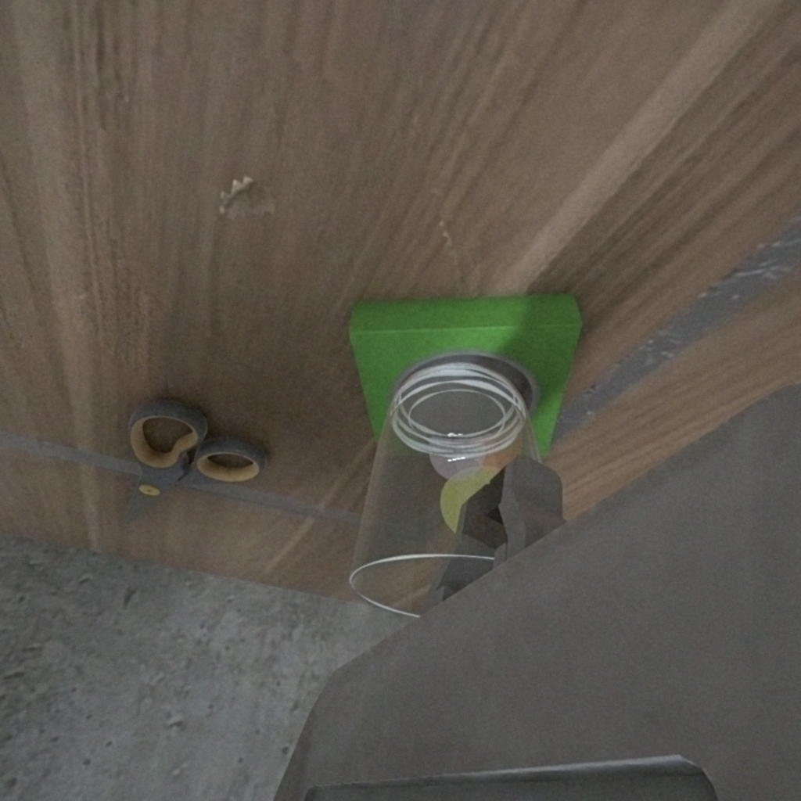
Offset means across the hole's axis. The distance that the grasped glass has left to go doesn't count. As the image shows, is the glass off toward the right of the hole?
No
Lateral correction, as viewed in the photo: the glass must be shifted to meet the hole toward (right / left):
Right
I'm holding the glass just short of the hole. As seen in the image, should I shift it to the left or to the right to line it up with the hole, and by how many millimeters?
To the right, 3.3 mm
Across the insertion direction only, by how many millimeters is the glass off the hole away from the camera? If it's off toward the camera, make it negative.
-3.6 mm
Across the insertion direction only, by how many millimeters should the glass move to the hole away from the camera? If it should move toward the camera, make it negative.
+3.6 mm
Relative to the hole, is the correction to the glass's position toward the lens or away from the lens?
Away from the lens
